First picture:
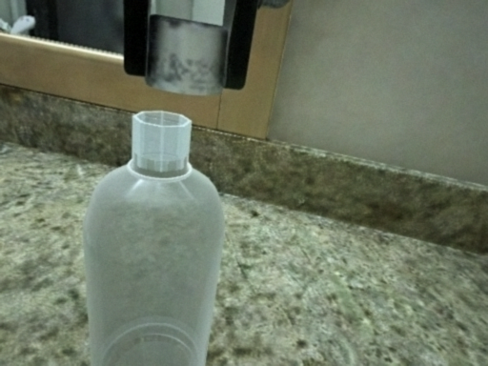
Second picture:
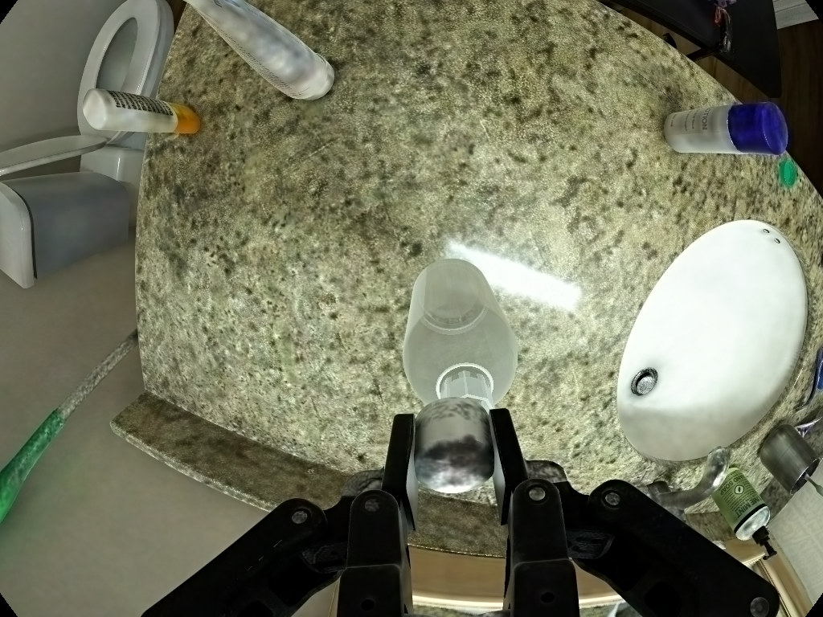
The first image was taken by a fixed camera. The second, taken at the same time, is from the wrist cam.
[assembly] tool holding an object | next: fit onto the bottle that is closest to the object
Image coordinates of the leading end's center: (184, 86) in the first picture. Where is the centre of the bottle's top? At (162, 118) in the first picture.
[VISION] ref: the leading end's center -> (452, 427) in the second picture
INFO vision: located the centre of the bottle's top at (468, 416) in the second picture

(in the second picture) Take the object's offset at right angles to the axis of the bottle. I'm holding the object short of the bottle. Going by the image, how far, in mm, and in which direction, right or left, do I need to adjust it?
6.8 mm, right
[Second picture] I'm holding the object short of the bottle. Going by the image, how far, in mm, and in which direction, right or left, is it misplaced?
6.8 mm, left
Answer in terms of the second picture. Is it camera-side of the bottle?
Yes.
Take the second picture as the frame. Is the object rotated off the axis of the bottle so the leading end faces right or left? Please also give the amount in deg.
0°
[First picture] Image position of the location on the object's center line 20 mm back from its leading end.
(188, 27)
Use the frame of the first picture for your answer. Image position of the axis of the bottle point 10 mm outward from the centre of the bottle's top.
(164, 93)
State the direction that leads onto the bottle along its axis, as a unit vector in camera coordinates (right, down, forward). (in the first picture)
[-0.16, 0.89, 0.43]
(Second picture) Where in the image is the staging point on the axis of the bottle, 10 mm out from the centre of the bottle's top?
(470, 431)
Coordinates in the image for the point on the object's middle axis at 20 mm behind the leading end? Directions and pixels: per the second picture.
(454, 465)
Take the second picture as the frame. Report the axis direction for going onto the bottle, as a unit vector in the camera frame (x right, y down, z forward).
[0.06, -0.35, 0.93]
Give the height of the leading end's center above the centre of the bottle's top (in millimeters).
15.0 mm
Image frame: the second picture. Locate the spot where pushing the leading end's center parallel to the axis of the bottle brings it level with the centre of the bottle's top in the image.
(451, 403)
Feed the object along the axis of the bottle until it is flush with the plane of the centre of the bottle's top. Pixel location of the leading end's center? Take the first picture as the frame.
(181, 125)
